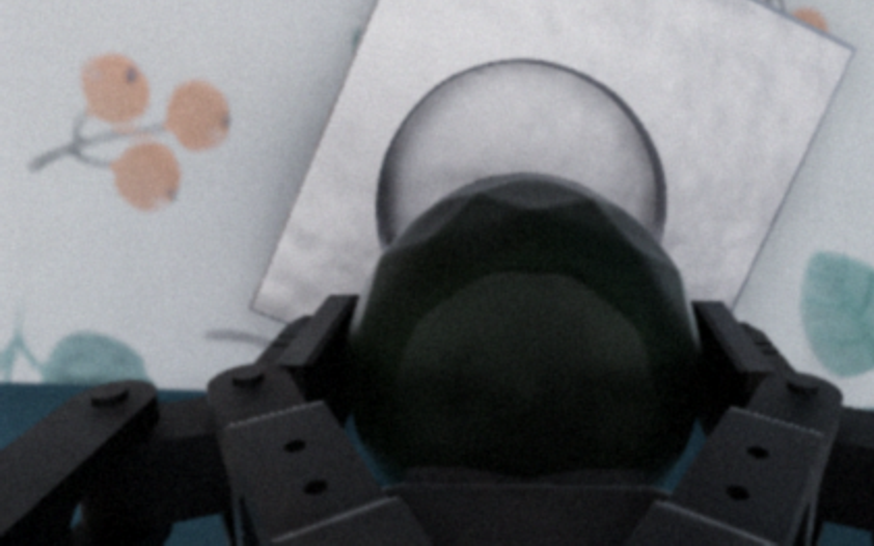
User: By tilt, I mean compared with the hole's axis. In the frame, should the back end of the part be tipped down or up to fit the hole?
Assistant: down
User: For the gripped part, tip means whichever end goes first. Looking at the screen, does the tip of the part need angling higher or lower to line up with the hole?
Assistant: Higher
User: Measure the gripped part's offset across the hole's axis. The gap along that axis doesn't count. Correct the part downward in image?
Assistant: No
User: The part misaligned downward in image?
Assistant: Yes
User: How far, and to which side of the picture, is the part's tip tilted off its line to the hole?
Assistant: 4° to the right
